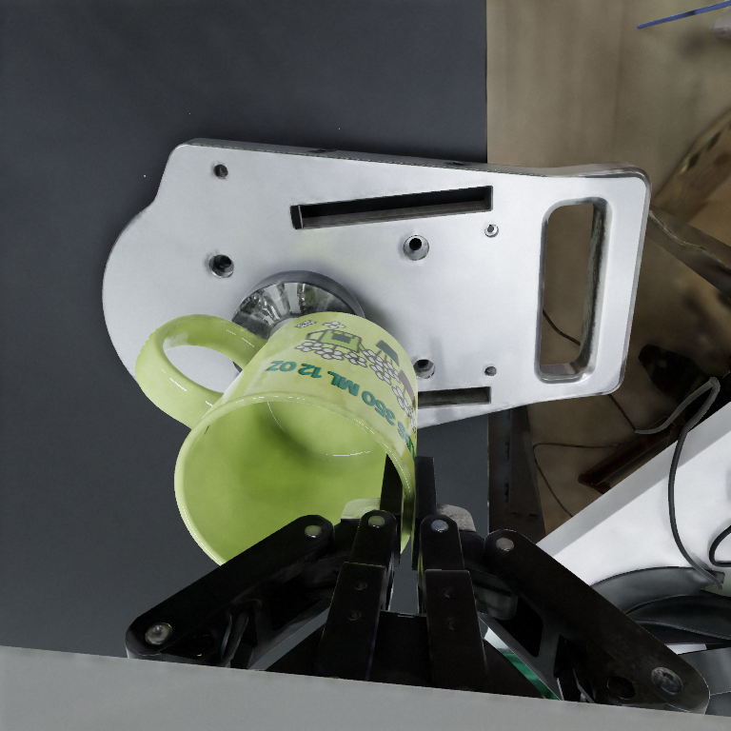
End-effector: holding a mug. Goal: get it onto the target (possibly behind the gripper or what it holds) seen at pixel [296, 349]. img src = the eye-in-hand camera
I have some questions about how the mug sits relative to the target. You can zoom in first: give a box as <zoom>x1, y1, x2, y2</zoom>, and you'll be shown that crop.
<zoom>130, 190, 530, 590</zoom>
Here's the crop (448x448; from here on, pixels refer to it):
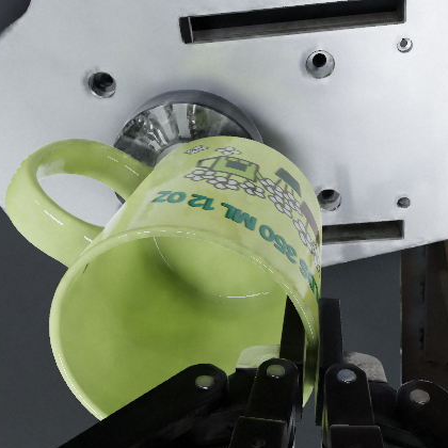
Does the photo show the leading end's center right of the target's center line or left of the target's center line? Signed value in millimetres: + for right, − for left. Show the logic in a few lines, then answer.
Leading end at (229, 223), target at (186, 177)
Gap along the axis ≈ 10.5 mm
Pushed straight on, it lands at (231, 211)
Its miss has a component of 51.6 px right
Scale that way ≈ 2.16 px/mm
Offset = 51.6 / 2.16 = 23.9 mm
=> 23.9
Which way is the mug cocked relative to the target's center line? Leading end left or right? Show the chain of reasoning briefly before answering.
Leading end at (229, 223)
50 mm back along its center line: (208, 278)
If it were straight, that would be at (219, 292)
The difference has a component of 13.3 px left
At about 2.61 px/mm, that's 13.3 / 2.61 = 5.1 mm
Its back end leans asin(5.1 / 50) = 6° that way, so its leading end points right
=> right
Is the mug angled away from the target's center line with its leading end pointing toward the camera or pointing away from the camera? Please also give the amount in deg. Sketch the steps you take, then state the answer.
If it were straight, the mug would be seen about 32° from end-on
It's seen about 27° from end-on
Its back end leans 32 - 27 = 5° toward the camera, so its leading end points away from the camera
=> 5° away
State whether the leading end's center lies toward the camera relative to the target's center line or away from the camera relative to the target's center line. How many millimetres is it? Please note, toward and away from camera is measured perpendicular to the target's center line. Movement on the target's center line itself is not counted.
12.2 mm away
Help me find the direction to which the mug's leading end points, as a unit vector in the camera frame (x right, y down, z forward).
[0.11, -0.38, 0.92]
